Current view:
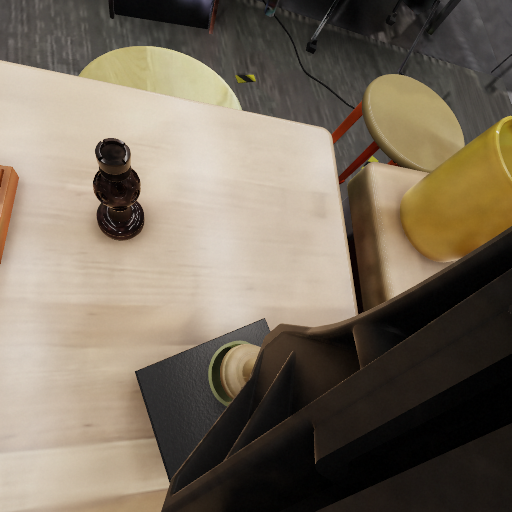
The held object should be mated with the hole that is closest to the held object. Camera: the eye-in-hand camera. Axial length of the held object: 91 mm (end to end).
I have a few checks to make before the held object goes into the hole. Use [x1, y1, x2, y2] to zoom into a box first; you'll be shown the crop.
[180, 300, 310, 430]
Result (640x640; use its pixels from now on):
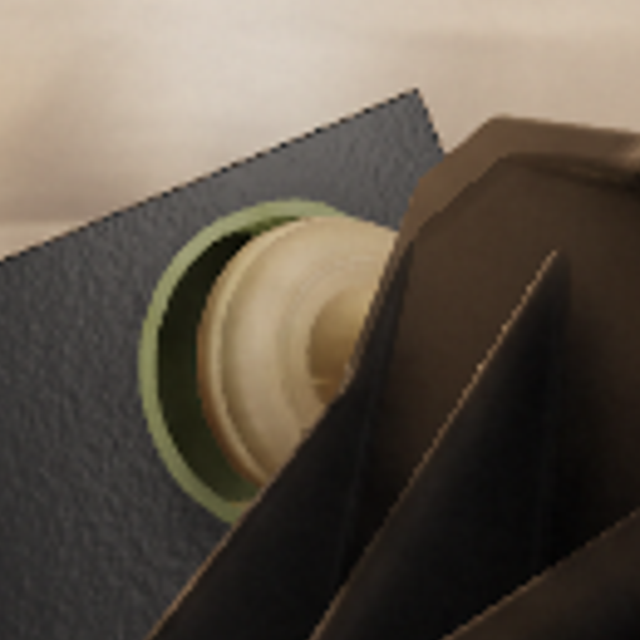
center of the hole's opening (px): (293, 363)
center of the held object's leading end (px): (317, 360)
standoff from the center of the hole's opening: 4.4 mm
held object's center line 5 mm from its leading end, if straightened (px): (330, 360)
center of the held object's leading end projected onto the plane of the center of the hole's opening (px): (306, 360)
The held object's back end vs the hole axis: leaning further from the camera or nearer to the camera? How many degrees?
9° further
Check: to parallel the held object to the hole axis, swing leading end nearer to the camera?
no
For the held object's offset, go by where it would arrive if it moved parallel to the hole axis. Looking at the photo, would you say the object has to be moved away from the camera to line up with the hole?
No
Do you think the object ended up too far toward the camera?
No
